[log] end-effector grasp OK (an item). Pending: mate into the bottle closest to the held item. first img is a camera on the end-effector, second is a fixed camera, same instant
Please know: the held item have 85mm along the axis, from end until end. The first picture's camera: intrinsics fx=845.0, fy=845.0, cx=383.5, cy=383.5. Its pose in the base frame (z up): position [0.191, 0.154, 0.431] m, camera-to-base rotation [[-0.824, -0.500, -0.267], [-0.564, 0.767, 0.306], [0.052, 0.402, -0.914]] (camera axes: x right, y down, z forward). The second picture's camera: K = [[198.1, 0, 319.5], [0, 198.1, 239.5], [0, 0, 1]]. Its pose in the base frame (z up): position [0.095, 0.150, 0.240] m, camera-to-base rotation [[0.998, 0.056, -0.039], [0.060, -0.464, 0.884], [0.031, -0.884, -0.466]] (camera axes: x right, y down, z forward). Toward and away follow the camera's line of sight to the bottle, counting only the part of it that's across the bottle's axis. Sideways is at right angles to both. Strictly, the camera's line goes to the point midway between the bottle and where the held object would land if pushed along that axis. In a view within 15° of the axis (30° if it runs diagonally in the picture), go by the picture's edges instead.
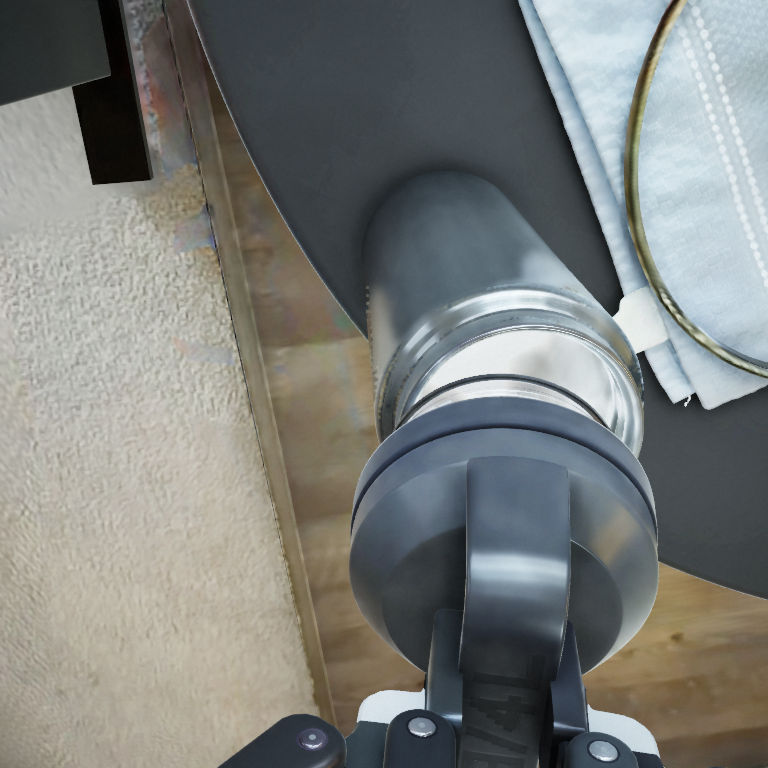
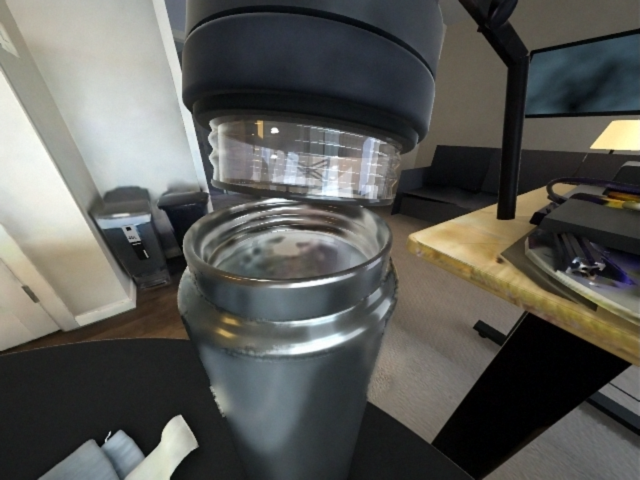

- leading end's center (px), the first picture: (500, 472)
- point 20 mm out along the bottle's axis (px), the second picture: (292, 167)
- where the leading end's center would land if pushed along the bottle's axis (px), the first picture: (494, 456)
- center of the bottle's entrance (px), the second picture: (294, 221)
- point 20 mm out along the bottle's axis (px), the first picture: (535, 474)
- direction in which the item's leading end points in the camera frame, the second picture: [-0.11, 0.95, 0.29]
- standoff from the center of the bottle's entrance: 9.3 mm
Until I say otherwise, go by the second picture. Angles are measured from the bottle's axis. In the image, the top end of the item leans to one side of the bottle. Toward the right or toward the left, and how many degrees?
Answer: Toward the right, 5.8°
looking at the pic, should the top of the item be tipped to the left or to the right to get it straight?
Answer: left
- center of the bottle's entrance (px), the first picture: (521, 441)
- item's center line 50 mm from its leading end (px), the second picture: (319, 39)
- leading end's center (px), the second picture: (305, 193)
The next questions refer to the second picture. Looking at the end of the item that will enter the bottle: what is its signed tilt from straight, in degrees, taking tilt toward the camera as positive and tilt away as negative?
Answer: 10.4°
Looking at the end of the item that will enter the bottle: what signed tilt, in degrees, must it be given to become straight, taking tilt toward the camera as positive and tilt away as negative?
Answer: -10.4°
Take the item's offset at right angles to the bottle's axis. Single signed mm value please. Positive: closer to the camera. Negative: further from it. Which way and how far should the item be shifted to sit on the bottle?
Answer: 7.8
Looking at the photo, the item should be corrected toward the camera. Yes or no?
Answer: Yes
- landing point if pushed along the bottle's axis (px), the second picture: (305, 214)
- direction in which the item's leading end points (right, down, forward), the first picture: [0.12, -0.51, 0.85]
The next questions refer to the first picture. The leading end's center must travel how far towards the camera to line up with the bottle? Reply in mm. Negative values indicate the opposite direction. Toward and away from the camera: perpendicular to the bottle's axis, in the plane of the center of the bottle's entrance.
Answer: +1.8
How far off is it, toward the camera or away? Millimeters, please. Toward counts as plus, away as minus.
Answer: -1.8 mm
